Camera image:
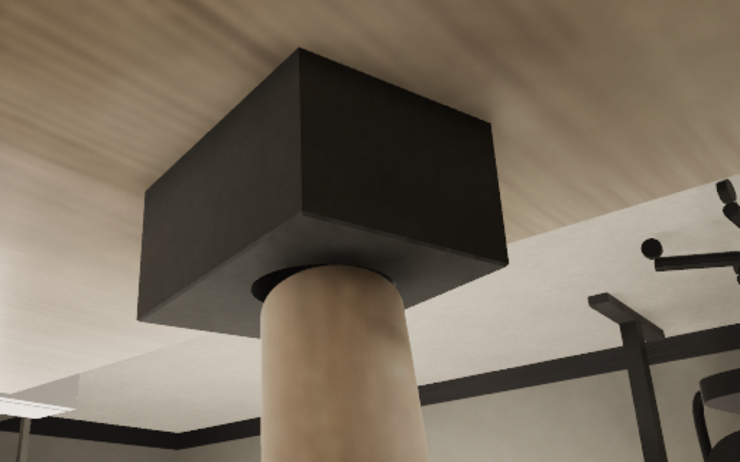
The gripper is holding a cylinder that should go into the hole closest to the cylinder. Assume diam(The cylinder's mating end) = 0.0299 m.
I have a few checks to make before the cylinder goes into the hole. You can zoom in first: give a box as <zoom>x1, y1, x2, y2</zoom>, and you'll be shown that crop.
<zoom>180, 72, 570, 462</zoom>
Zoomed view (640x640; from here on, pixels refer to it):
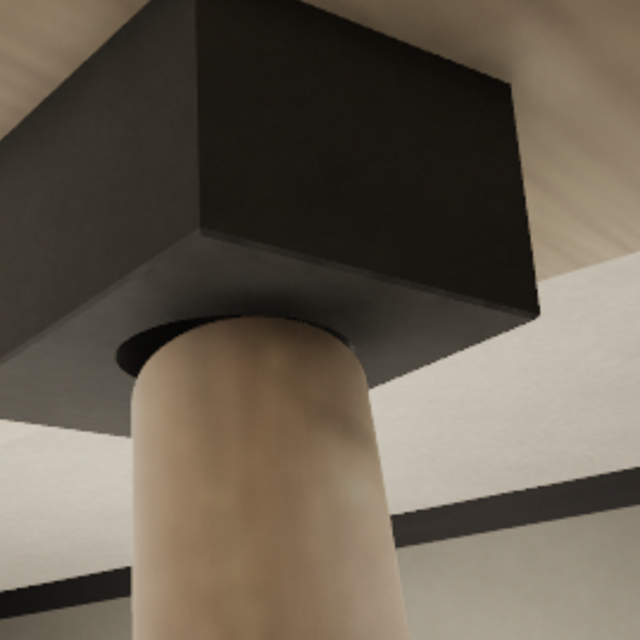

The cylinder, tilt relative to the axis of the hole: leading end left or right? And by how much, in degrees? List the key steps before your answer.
Leading end at [250, 393]
30 mm back along its center line: [270, 600]
If it were straight, that would be at [258, 637]
The difference has a component of 12.4 px right
At about 8.81 px/mm, that's 12.4 / 8.81 = 1.4 mm
Its tail end leans asin(1.4 / 30) = 3° that way, so its leading end points left
Answer: left, 3°

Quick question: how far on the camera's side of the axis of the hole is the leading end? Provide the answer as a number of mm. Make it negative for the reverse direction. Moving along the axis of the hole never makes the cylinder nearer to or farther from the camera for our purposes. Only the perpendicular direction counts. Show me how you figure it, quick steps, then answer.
Leading end at [250, 393], hole at [235, 356]
Gap along the axis ≈ 7.9 mm
Pushed straight in, it lands at [248, 334]
Its miss has a component of 21.4 px toward the camera
Scale that way ≈ 2.54 px/mm
Offset = 21.4 / 2.54 = 8.4 mm
Answer: 8.4

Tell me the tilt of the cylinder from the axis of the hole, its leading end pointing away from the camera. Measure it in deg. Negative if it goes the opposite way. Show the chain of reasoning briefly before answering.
If it were straight, the cylinder would be seen about 72° from end-on
It's seen about 49° from end-on
Its tail end leans 72 - 49 = 23° toward the camera, so its leading end points away from the camera
Answer: 23

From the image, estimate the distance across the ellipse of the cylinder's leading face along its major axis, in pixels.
234 px

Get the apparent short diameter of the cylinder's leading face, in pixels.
151 px

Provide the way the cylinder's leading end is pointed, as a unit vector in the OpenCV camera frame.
[-0.11, -0.69, 0.72]

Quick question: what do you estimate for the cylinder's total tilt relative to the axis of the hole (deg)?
23°
